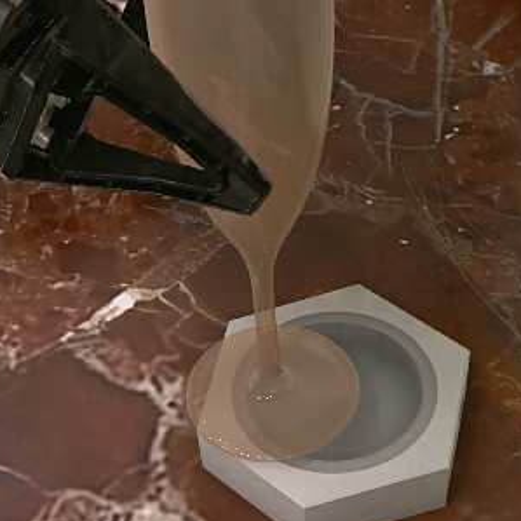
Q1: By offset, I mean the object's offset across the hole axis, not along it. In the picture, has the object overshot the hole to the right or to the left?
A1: It has overshot to the left.

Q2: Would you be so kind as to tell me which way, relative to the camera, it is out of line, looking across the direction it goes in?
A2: Toward the camera
